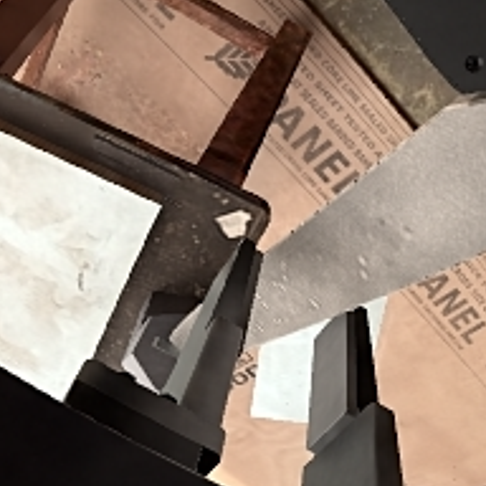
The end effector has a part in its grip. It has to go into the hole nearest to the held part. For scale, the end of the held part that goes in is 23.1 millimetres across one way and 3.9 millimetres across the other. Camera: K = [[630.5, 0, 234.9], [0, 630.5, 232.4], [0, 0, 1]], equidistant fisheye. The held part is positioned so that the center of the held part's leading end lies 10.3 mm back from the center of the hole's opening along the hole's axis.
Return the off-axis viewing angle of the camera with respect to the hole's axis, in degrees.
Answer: 15

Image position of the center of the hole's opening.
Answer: (176, 352)

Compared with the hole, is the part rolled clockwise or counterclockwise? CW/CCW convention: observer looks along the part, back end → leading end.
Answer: clockwise

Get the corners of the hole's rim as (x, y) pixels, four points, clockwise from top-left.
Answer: (159, 338), (196, 358), (192, 365), (155, 346)

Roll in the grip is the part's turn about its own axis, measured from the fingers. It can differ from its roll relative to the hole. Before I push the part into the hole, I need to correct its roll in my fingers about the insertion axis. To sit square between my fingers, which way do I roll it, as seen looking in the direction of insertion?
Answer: Counterclockwise

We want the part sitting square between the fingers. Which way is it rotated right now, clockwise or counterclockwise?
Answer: Right now it's rotated clockwise, by 24°.

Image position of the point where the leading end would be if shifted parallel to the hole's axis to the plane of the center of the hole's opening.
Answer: (176, 353)

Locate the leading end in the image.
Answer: (180, 350)

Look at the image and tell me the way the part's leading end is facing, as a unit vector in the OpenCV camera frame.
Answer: [-0.29, 0.30, 0.91]

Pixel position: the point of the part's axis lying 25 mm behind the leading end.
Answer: (190, 344)

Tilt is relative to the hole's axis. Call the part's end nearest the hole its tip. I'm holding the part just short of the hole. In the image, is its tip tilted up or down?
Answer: Up

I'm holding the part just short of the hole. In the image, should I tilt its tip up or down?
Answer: Down

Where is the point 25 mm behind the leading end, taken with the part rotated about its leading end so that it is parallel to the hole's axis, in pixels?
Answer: (191, 343)

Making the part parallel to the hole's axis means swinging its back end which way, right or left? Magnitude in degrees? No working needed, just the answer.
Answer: 0 deg
